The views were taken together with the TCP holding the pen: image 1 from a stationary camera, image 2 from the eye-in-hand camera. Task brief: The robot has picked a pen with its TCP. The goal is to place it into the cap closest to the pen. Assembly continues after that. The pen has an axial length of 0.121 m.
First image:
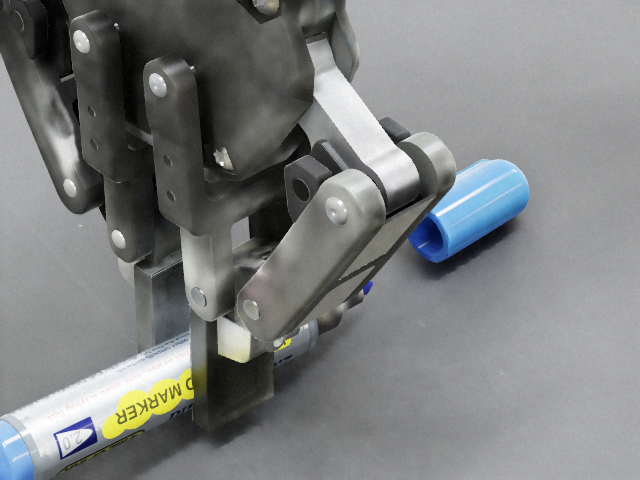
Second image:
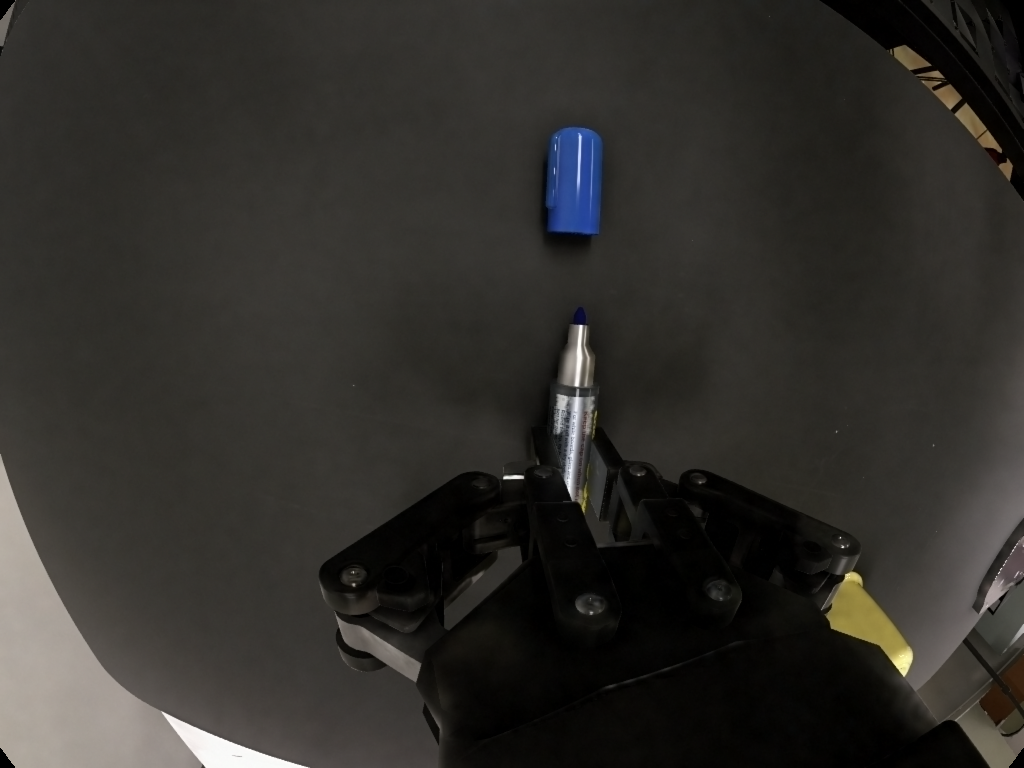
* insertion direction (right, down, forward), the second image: [0.04, -0.95, -0.32]
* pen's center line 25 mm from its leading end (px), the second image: (575, 375)
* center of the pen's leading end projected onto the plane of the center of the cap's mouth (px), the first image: (437, 243)
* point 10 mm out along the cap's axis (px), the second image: (571, 262)
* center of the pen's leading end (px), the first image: (371, 282)
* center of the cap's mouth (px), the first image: (425, 234)
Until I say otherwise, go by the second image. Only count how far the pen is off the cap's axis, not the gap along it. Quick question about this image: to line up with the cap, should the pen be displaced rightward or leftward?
It should be displaced leftward.
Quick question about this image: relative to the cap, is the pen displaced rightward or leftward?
It's displaced rightward.
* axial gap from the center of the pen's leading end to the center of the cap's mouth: 25.5 mm
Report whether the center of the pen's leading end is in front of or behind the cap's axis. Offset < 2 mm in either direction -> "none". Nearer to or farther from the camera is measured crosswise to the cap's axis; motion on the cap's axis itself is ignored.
none
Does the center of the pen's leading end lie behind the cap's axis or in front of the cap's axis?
behind
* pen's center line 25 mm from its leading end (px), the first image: (302, 315)
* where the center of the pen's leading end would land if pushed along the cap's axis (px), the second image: (585, 234)
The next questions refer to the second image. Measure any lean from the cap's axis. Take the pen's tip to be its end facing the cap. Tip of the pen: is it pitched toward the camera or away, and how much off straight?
Away, 5.8°
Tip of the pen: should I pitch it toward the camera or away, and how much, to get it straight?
Toward, 5.8°
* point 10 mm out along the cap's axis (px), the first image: (400, 249)
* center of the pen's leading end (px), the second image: (580, 306)
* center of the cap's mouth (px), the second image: (572, 233)
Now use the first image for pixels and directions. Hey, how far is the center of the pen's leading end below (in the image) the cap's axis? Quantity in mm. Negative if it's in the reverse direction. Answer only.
+3.7
